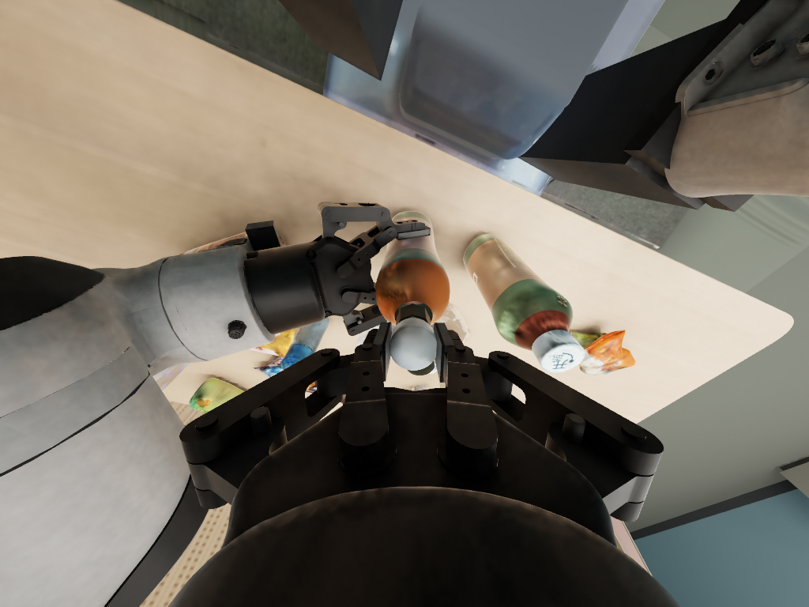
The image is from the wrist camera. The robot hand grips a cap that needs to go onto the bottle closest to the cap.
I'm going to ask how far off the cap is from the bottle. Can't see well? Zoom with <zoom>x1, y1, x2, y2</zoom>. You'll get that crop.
<zoom>370, 290, 470, 390</zoom>
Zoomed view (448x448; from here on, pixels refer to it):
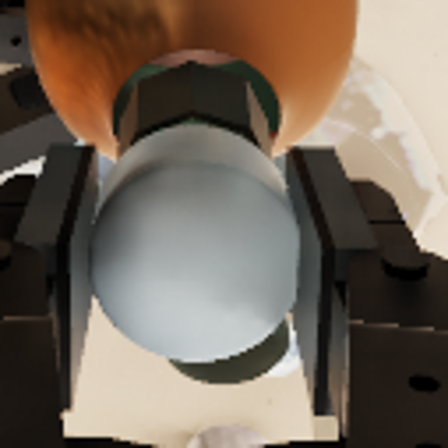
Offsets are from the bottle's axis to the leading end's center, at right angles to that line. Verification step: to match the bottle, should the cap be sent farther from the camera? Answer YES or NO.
NO
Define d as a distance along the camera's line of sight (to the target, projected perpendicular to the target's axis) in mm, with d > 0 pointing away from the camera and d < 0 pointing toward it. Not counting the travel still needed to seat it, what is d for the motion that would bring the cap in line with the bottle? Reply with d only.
-3.3
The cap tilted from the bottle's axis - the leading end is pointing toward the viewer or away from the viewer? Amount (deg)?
19° away
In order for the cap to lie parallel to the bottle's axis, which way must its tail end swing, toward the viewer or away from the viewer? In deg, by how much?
19° away
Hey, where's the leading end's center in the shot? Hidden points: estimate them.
(193, 217)
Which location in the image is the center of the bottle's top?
(195, 174)
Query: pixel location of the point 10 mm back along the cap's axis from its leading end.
(194, 244)
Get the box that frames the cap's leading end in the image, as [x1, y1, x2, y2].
[96, 122, 291, 307]
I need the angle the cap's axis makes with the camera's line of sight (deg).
22
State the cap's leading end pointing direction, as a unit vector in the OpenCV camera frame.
[0.02, -0.24, 0.97]
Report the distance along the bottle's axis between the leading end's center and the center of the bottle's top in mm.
5.9 mm
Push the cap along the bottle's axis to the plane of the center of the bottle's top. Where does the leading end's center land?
(192, 191)
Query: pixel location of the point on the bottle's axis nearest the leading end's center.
(196, 200)
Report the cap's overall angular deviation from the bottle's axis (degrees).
19
